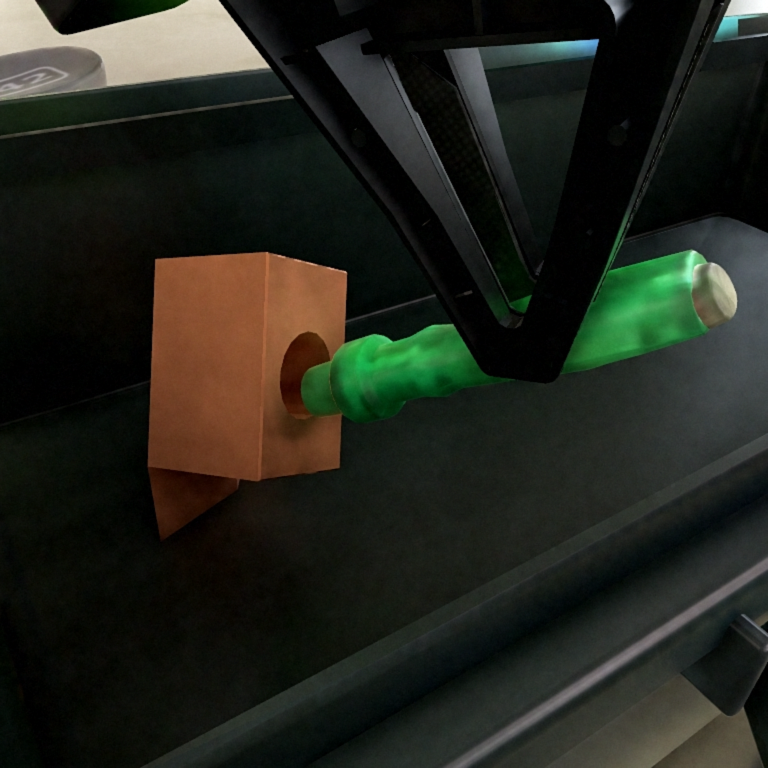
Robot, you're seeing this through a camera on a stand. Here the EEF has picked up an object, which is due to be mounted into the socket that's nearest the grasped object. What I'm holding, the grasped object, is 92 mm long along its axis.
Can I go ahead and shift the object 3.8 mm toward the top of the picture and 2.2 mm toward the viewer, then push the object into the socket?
No. Swing the object's back end 14 degrees toward the bottom of the picture and 9 degrees away from the viewer, pivoting on its leading end. Then make that move, and guide it straight in.

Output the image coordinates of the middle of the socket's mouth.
(306, 375)

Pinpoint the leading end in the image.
(316, 392)

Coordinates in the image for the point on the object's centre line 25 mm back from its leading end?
(399, 369)

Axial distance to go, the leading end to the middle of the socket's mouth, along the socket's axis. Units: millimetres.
1.5 mm

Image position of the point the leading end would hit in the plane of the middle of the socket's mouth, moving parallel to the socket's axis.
(311, 392)

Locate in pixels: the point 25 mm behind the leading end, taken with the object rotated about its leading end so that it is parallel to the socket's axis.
(410, 397)

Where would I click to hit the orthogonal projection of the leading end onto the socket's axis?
(311, 375)
